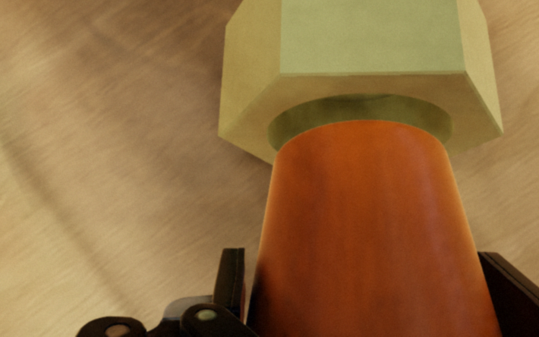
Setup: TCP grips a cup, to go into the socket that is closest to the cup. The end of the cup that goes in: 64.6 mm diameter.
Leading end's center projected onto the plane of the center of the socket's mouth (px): (356, 119)
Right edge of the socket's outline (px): (453, 132)
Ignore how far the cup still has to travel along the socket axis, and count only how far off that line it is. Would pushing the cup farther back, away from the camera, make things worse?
No
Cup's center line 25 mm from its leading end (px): (361, 226)
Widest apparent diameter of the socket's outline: 188 px
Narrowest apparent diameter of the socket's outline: 74 px
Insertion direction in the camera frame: [0.03, -0.93, 0.36]
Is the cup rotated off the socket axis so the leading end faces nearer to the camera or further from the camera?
Further
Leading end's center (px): (357, 155)
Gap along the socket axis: 14 mm
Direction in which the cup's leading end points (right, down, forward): [0.03, -0.90, 0.43]
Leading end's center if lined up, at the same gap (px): (358, 170)
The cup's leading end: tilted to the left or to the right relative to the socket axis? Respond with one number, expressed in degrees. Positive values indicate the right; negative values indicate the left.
-1
